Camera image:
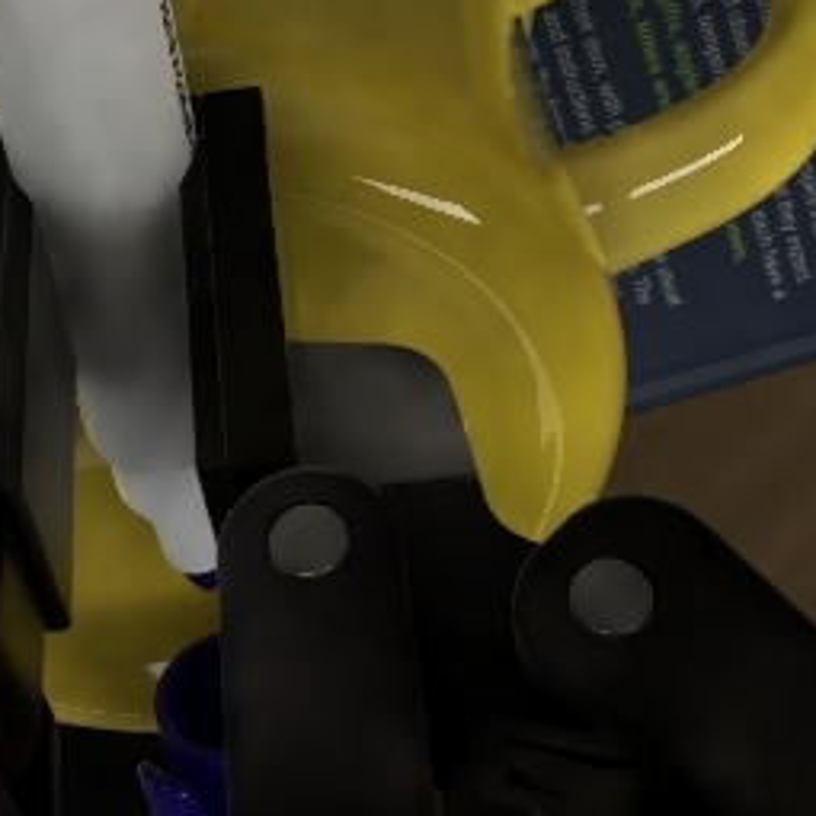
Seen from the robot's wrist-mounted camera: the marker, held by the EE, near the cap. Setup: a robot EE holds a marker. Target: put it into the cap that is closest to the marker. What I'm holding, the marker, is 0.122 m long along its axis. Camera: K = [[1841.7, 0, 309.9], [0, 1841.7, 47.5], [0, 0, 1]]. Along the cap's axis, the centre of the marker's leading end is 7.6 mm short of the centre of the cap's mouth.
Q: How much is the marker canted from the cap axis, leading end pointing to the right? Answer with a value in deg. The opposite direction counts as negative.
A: 0
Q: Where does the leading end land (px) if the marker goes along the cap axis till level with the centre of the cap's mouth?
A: x=222, y=635
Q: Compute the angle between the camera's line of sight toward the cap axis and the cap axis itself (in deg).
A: 39
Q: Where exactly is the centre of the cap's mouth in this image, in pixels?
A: x=231, y=691
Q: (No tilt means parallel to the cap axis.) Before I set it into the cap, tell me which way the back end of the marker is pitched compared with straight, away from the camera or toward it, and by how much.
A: Toward the camera by 7°
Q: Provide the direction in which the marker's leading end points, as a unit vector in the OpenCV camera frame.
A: [0.10, 0.76, 0.64]
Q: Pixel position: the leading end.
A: x=210, y=585
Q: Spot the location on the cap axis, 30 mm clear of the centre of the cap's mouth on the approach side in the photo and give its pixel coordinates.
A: x=178, y=478
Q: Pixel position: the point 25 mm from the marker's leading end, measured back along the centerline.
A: x=172, y=429
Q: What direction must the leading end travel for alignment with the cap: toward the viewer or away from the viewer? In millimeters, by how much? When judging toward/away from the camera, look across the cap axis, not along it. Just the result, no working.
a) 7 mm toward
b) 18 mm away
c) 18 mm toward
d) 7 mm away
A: a
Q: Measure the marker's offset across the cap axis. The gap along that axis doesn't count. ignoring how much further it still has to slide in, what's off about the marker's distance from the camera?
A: it's too far
